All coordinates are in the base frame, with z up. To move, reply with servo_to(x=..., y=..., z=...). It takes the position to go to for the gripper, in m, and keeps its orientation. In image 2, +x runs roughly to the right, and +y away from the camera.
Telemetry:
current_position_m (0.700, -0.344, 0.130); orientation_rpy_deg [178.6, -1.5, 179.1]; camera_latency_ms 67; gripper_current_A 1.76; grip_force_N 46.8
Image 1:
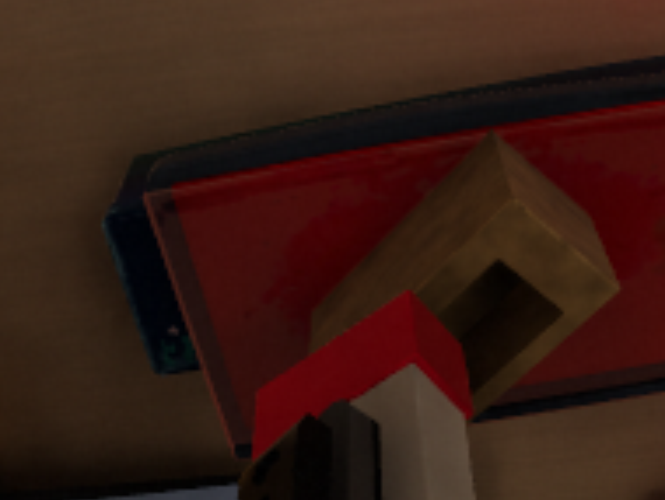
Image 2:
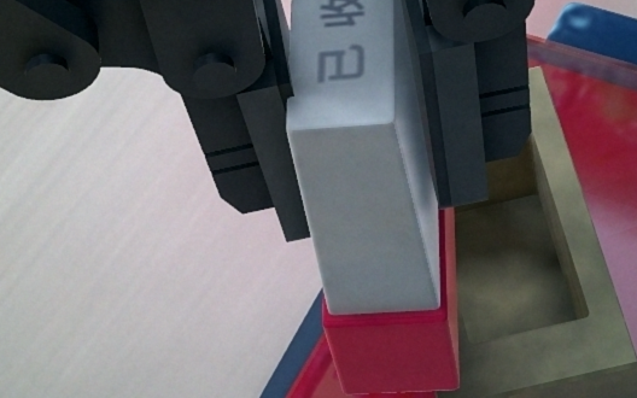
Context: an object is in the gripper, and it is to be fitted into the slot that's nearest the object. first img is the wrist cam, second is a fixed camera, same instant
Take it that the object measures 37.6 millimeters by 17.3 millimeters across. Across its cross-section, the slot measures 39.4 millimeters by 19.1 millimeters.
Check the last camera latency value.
67 ms
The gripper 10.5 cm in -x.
servo_to(x=0.595, y=-0.344, z=0.130)
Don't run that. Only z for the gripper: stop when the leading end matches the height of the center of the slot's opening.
servo_to(x=0.700, y=-0.344, z=0.120)
